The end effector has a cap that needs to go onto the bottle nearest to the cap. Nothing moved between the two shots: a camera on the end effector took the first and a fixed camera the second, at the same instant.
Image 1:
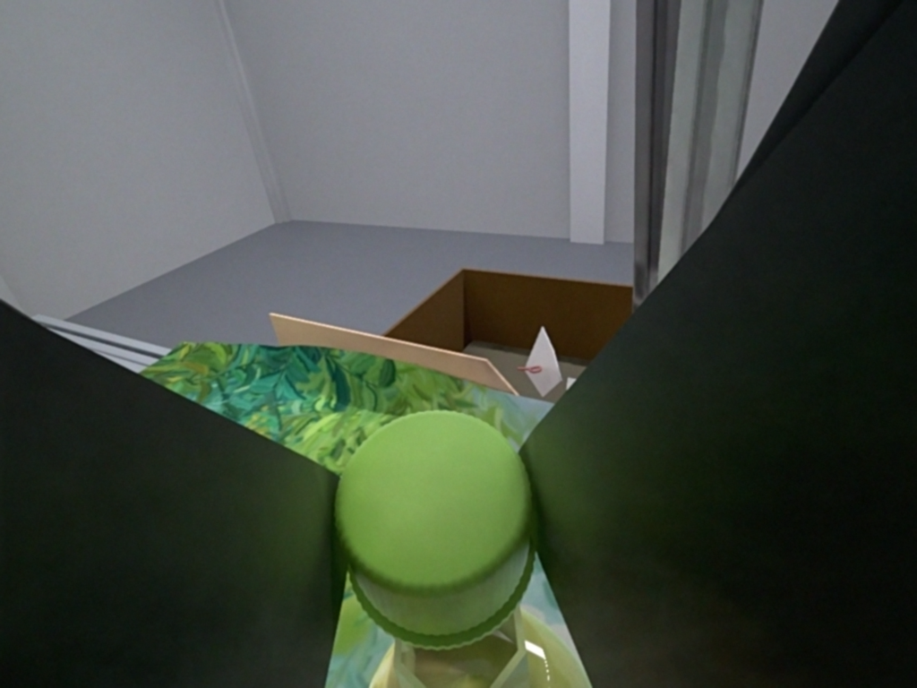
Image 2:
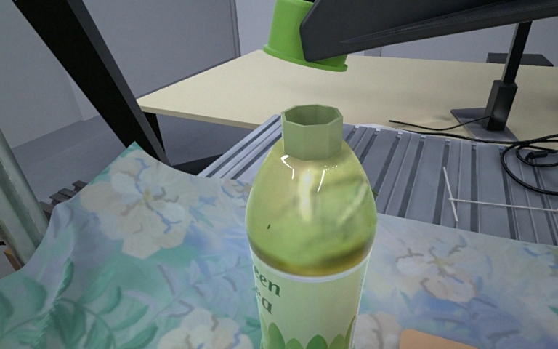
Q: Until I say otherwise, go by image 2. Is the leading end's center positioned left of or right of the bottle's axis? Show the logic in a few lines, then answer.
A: Leading end at [304, 59], bottle at [311, 114]
Gap along the axis ≈ 22.7 mm
Pushed straight on, it lands at [304, 115]
Its miss has a component of 6.2 px left
Scale that way ≈ 2.38 px/mm
Offset = 6.2 / 2.38 = 2.6 mm
=> left
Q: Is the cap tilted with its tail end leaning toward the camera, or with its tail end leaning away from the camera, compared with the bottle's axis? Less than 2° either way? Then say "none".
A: away
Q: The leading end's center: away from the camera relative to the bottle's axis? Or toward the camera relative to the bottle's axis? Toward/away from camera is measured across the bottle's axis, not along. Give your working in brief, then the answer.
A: Image 2: leading end at [304, 59], bottle at [311, 114]
Image 1: leading end at [441, 543], bottle at [459, 631]
Let g be the gap along the axis, d the offset away from image 2's camera, and s the offset to the right in image 2
s ≈ -2.6 mm
In image 2 it looks 20.8 mm out along the axis: 0.93 g + 0.37 d = 20.8
In image 1 it looks 0.1 mm across the axis (right is positive): 0.95 d - 0.31 s = 0.1
Solving: g = 22.7 mm, d = -0.7 mm
=> toward
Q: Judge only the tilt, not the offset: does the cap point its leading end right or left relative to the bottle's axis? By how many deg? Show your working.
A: Leading end at [304, 59]
10 mm back along its center line: [311, 32]
If it were straight, that would be at [304, 32]
The difference has a component of 6.7 px right
At about 2.7 px/mm, that's 6.7 / 2.7 = 2.5 mm
Its tail end leans asin(2.5 / 10) = 14° that way, so its leading end points left
=> left, 14°
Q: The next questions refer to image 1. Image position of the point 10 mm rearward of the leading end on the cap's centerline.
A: [437, 517]
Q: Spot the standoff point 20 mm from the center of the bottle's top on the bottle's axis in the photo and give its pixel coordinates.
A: [445, 566]
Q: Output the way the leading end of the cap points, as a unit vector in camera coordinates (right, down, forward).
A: [0.05, 0.69, 0.72]
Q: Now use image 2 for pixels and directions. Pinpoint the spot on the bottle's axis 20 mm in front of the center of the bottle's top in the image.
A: [311, 66]
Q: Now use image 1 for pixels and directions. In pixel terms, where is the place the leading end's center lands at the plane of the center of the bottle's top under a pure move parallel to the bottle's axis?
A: [456, 618]
